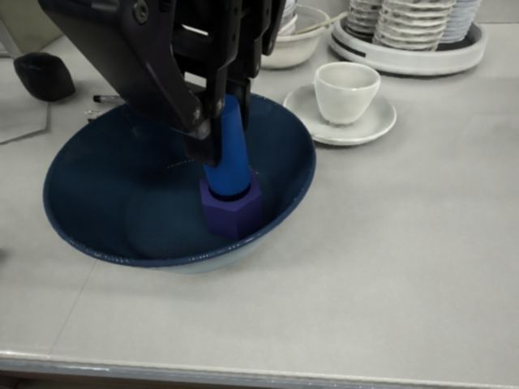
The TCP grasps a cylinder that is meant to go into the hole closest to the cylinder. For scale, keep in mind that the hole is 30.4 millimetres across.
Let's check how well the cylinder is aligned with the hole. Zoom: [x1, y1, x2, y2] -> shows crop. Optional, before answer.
[170, 140, 270, 240]
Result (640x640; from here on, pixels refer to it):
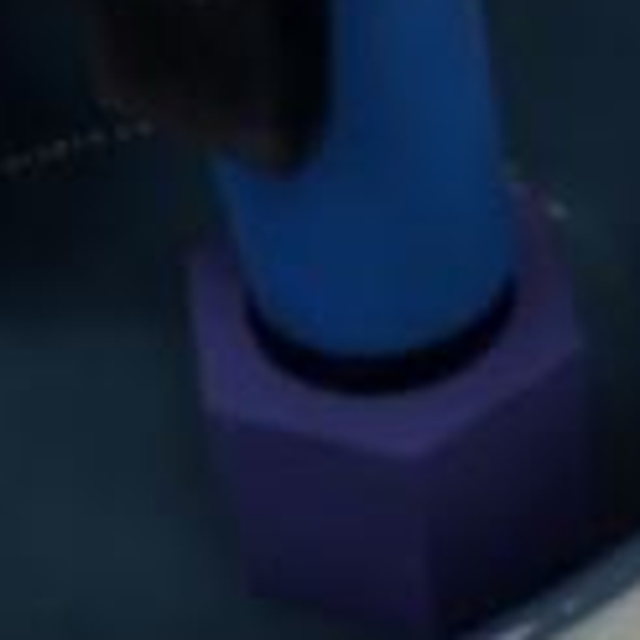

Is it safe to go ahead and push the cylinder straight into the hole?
No. Swing the cylinder's upper end 4° right and 2° toward the camera, pivoting on its bottom. Shift the cylinder 0.9 mm left and 2.4 mm toward the camera. Then push it straight in.
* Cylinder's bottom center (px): (385, 262)
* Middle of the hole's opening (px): (381, 293)
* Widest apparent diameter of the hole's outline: 273 px
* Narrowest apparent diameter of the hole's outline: 193 px
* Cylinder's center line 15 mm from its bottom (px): (361, 160)
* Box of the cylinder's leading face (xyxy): [253, 175, 516, 359]
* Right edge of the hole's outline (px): (515, 275)
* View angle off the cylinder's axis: 48°
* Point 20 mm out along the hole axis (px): (362, 159)
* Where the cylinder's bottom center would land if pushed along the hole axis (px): (387, 277)
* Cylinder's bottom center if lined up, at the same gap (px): (379, 278)
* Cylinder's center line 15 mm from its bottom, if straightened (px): (371, 162)
